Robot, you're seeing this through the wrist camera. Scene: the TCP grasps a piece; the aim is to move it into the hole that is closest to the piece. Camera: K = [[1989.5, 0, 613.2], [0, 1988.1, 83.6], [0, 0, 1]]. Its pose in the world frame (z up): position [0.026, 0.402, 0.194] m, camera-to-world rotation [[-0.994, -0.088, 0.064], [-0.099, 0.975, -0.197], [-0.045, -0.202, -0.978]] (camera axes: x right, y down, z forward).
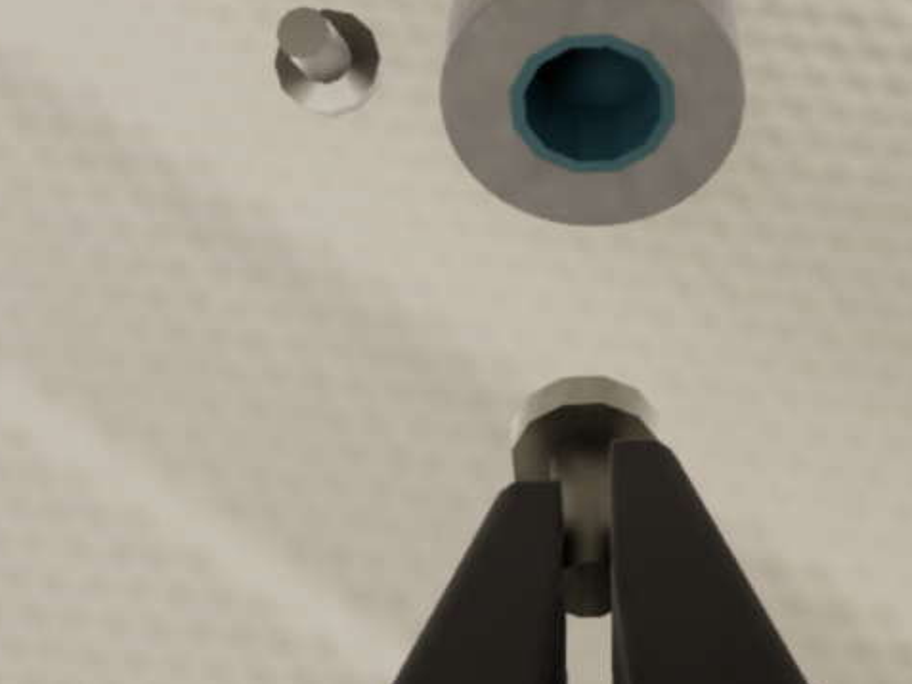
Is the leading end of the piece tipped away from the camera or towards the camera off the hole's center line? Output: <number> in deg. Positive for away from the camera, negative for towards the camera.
1
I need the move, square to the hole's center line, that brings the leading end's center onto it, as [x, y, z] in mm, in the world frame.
[-0.1, -1.8, 1.7]
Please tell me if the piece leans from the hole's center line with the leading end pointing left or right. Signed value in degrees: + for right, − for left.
-1
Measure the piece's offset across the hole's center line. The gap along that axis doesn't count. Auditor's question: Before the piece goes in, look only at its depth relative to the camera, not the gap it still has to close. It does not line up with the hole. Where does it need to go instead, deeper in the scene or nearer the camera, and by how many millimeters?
Nearer the camera, 2 mm
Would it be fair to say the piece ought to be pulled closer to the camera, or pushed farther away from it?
pulled
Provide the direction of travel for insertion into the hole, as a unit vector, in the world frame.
[0.11, -0.69, -0.72]
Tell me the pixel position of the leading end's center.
(586, 432)
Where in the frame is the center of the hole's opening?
(592, 105)
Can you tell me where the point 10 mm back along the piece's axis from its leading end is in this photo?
(587, 551)
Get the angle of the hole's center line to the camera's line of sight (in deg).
33
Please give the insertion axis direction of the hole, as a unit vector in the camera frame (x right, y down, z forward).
[0.00, -0.54, 0.84]
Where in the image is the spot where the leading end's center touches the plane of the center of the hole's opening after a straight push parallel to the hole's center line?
(589, 132)
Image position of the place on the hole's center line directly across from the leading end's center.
(590, 402)
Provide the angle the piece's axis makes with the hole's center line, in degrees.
1
